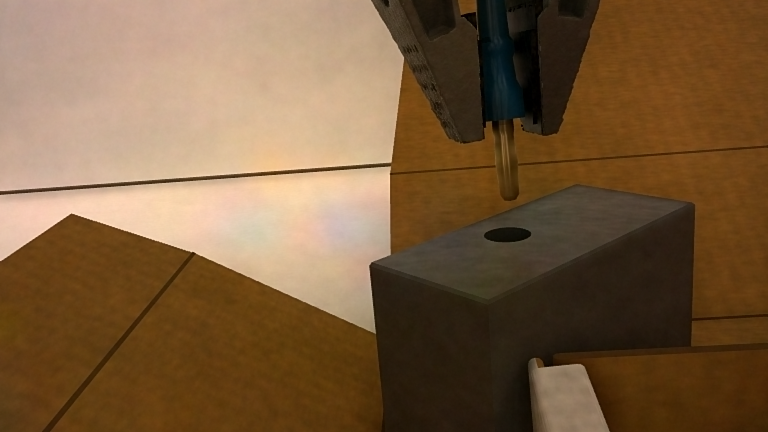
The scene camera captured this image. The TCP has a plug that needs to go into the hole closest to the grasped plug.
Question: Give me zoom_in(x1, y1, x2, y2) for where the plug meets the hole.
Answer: zoom_in(370, 30, 660, 320)
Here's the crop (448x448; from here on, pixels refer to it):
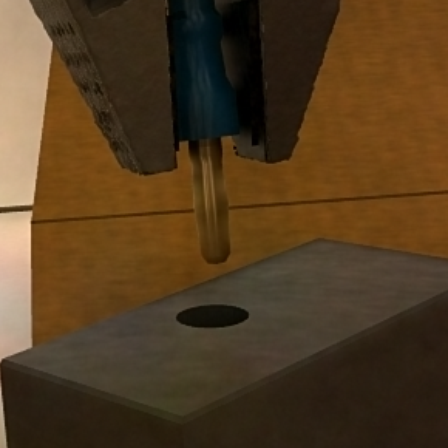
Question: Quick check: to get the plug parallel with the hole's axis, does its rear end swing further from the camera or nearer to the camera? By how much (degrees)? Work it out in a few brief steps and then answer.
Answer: If it were straight, the plug would be seen about 74° from end-on
It's seen about 83° from end-on
Its rear end leans 83 - 74 = 9° further from the camera, so its lower end points nearer to the camera
So: Nearer, 9°
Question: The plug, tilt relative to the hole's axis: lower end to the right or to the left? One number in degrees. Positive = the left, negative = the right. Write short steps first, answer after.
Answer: Lower end at (216, 264)
30 mm back along its center line: (191, 13)
If it were straight, that would be at (206, 11)
The difference has a component of 14.7 px to the left
At about 8.73 px/mm, that's 14.7 / 8.73 = 1.7 mm
Its rear end leans asin(1.7 / 30) = 3° that way, so its lower end points to the right
So: -3
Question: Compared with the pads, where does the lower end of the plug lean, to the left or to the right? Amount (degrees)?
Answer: Left, 3°
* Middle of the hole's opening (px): (212, 316)
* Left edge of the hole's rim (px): (175, 317)
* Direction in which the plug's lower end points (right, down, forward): [0.12, 0.99, 0.12]
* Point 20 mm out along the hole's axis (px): (205, 157)
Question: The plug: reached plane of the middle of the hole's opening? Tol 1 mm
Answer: No
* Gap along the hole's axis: 7.2 mm
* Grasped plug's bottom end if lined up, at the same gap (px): (210, 260)
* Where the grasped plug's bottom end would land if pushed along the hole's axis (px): (219, 320)
